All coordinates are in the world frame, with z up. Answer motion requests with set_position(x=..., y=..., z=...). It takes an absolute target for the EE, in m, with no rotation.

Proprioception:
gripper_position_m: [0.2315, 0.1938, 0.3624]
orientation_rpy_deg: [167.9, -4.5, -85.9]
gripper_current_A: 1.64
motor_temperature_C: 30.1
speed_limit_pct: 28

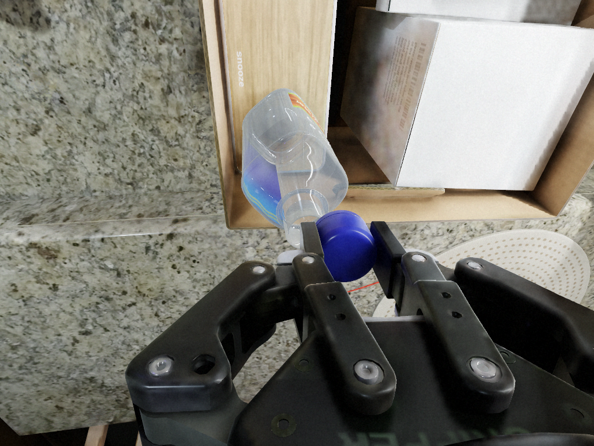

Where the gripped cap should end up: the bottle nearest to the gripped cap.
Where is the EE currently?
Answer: [0.2315, 0.1938, 0.3624]

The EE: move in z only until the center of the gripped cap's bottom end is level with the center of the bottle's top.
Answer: set_position(x=0.2315, y=0.1938, z=0.3499)
